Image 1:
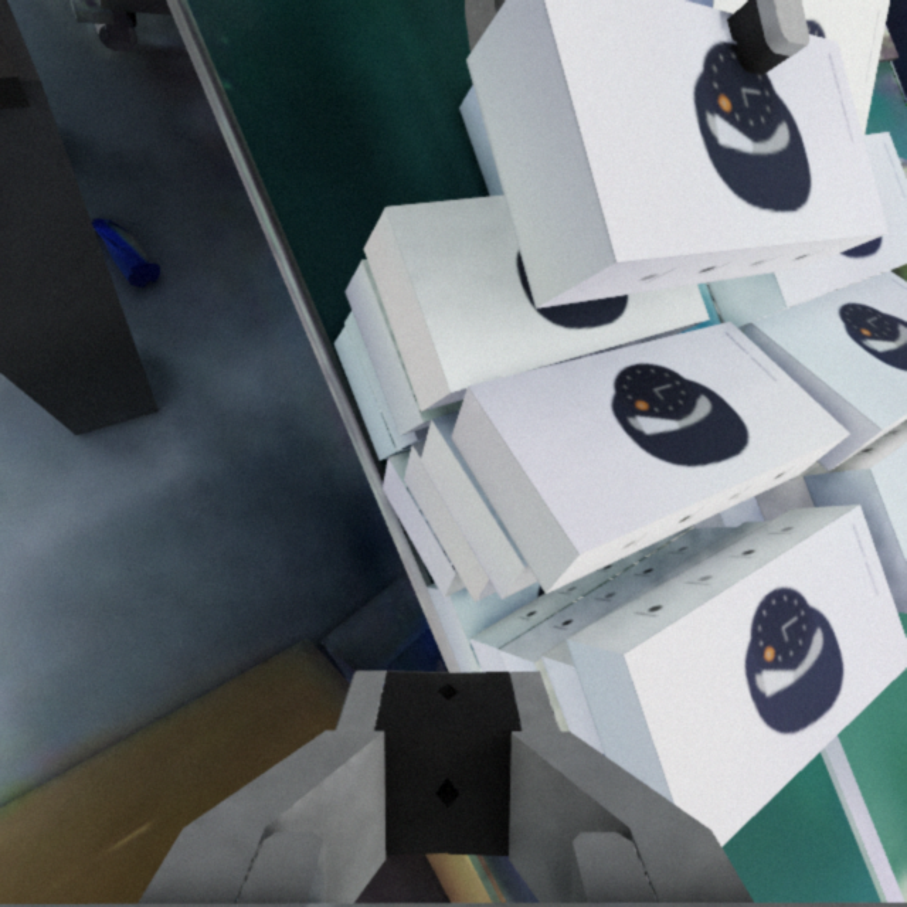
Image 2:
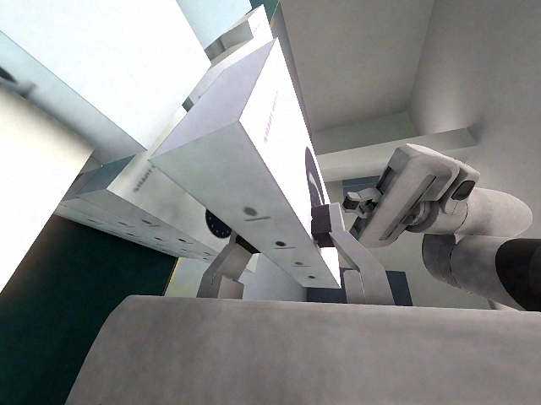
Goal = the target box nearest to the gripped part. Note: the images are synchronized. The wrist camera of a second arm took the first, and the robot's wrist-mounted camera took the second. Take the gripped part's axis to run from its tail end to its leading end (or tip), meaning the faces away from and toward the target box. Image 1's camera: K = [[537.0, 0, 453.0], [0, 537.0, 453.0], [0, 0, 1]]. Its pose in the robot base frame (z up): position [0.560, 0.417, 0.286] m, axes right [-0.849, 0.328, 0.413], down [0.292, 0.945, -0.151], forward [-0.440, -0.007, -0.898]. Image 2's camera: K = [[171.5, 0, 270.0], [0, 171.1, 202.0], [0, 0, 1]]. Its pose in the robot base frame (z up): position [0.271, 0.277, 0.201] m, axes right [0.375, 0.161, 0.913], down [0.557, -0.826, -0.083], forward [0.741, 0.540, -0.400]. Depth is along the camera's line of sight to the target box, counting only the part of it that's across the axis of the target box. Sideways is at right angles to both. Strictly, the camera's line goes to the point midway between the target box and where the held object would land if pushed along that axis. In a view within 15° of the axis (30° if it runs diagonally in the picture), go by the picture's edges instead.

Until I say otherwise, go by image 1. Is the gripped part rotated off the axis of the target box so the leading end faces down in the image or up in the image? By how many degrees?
4° up

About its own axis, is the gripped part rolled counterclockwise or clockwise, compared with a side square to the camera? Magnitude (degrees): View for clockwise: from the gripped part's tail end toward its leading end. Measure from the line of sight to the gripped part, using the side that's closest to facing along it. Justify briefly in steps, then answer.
Across its leading end, its midline runs from [639, 83] to [694, 284]
Square to the camera, that would run from [616, 87] to [713, 275]
So it's rolled about 20° clockwise
Answer: 20° clockwise

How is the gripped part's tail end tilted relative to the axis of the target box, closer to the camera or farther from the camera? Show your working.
Leading end at [666, 184]
30 mm back along its center line: [741, 134]
If it were straight, that would be at [736, 130]
The difference has a component of 2.0 px farther from the camera
At about 1.75 px/mm, that's 2.0 / 1.75 = 1.1 mm
Its tail end leans asin(1.1 / 30) = 2° that way, so its leading end points closer to the camera
Answer: Farther

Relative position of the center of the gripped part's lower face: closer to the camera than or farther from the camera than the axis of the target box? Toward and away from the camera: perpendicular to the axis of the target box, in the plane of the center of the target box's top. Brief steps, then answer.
Image 1: leading end at [666, 184], target box at [570, 270]
Image 2: leading end at [273, 205], target box at [226, 208]
Let g be the gap along the axis, d the offset away from image 1's camera, and s the offset downward in image 1
s ≈ -4.0 mm
In image 1 it looks 45.9 mm out along the axis: 0.71 g + 0.7 d + 0.01 s = 45.9
In image 2 it looks 34.6 mm out along the axis: 0.79 g - 0.6 d + 0.16 s = 34.6
Solving: g = 53.4 mm, d = 11.5 mm
Answer: Farther

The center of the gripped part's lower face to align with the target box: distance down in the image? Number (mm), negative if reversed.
4.0

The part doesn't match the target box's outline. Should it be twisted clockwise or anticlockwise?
anticlockwise

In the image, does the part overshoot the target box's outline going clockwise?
Yes.
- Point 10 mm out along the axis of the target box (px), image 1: [583, 260]
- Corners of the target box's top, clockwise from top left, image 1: [384, 205], [660, 178], [709, 319], [450, 393]
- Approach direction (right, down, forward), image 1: [-0.41, 0.15, 0.90]
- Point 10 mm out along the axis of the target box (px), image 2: [235, 207]
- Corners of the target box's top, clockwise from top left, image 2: [180, 103], [266, 214], [255, 273], [105, 188]
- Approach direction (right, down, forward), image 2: [-0.91, 0.08, 0.40]
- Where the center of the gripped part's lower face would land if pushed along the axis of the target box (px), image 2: [217, 210]
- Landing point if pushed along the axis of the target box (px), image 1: [579, 252]

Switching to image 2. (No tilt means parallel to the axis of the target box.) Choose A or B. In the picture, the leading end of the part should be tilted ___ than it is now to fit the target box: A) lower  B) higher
B
